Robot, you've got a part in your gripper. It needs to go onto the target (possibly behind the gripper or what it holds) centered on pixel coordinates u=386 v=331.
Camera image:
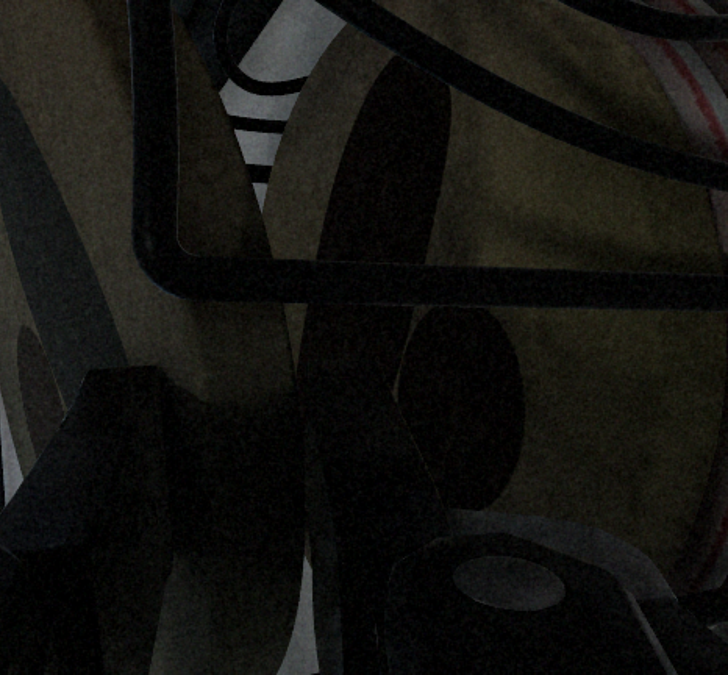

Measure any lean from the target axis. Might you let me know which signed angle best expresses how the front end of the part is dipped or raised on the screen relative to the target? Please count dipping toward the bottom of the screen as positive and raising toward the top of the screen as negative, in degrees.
-9°
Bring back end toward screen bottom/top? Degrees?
Toward screen top, 9°
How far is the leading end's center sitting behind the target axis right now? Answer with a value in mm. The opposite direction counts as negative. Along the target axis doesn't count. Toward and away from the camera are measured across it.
0.0
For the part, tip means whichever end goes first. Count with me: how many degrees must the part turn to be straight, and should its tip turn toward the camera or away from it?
2 degrees, toward the camera.
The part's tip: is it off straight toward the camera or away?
Away, by 2°.
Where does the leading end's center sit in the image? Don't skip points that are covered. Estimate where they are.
(122, 333)
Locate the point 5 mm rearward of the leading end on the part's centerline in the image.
(87, 340)
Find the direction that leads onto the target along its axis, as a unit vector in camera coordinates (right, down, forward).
[0.96, -0.03, 0.28]
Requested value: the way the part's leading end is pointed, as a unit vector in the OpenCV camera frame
[0.93, -0.19, 0.30]
